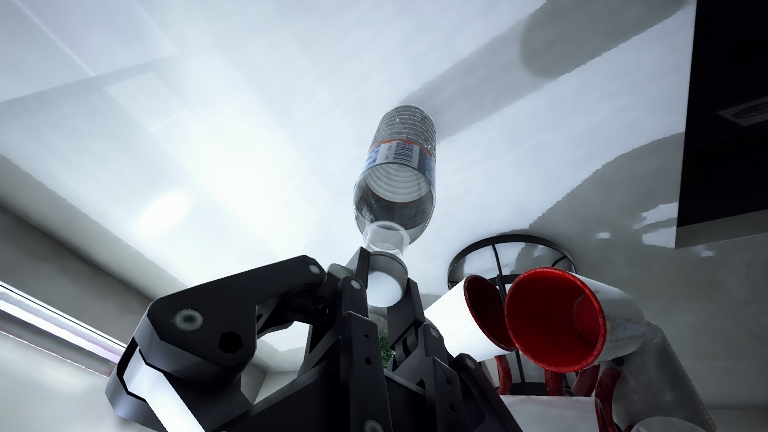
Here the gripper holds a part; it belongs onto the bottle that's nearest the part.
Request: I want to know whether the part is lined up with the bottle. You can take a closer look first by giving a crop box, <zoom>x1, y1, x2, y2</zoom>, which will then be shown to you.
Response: <zoom>320, 180, 450, 310</zoom>
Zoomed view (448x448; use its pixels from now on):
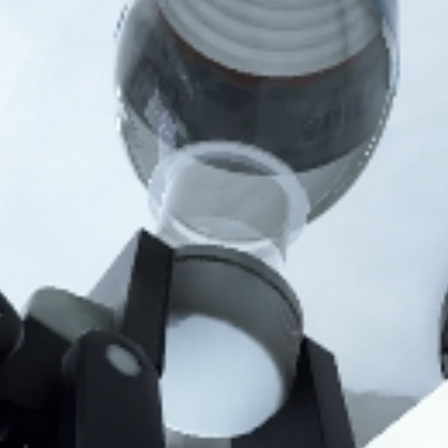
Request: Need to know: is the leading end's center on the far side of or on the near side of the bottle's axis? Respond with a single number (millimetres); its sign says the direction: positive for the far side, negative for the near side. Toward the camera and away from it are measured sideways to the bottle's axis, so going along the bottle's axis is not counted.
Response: -4.1
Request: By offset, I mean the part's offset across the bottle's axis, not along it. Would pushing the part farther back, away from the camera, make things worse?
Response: No
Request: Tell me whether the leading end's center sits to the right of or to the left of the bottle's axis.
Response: Right
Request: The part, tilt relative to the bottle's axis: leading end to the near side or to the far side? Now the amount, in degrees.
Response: 7 deg to the far side
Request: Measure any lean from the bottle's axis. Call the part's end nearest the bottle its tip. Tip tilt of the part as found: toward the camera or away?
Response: As found, the tip is tilted 7° away from the camera.
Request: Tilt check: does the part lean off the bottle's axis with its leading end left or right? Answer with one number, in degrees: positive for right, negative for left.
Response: 4
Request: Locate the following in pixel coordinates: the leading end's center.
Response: [215, 313]
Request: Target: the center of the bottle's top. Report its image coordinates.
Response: [226, 207]
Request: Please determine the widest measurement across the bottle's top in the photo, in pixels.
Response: 163
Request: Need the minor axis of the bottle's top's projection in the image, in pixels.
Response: 114
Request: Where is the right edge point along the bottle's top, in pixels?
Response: [307, 223]
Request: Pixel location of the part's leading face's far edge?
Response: [202, 373]
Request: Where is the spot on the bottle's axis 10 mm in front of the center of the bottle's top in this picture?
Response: [219, 245]
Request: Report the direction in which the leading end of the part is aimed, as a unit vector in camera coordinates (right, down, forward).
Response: [0.19, -0.52, 0.83]
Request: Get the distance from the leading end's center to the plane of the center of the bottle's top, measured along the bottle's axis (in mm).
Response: 29.1
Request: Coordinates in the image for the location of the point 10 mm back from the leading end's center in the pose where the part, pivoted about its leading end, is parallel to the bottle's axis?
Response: [206, 361]
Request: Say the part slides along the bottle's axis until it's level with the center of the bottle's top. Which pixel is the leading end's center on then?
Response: [237, 194]
